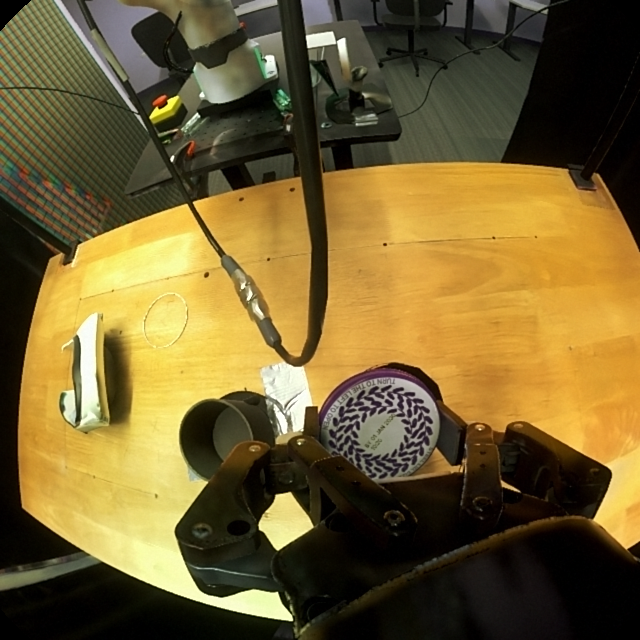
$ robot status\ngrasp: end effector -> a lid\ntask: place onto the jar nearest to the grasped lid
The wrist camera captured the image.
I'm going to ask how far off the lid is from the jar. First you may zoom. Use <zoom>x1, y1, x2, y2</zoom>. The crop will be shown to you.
<zoom>200, 330, 470, 600</zoom>
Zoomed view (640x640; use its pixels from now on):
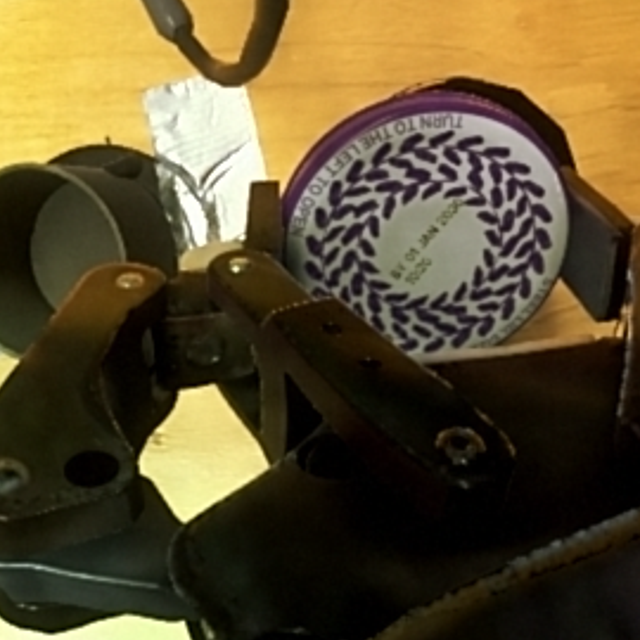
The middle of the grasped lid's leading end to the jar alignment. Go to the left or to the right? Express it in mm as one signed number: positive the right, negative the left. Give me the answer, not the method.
+10.6
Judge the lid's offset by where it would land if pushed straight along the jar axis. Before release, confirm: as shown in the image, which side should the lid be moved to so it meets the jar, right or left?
Right
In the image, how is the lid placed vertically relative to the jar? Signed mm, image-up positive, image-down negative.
-8.4 mm
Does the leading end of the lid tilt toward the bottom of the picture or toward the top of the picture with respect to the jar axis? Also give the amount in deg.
up, 24 degrees
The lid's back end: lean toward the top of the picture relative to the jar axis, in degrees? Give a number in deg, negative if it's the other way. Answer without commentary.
-24
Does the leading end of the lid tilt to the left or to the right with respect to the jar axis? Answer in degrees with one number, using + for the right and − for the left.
-10
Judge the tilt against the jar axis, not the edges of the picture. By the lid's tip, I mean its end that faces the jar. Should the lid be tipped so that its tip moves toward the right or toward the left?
Its tip should move toward the right.
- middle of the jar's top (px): (464, 195)
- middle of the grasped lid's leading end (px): (423, 233)
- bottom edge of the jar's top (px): (466, 314)
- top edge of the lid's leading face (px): (432, 90)
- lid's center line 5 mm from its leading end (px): (428, 242)
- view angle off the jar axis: 4 degrees
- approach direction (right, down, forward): [0.18, 0.32, 0.93]
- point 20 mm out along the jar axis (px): (471, 193)
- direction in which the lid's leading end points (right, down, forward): [-0.02, -0.08, 1.00]
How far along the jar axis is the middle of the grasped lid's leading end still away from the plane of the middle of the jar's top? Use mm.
Unclear from nearly end-on: about 3 to 21 mm. A look from the side would settle it.
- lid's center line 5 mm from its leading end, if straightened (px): (423, 233)
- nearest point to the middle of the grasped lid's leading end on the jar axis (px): (469, 193)
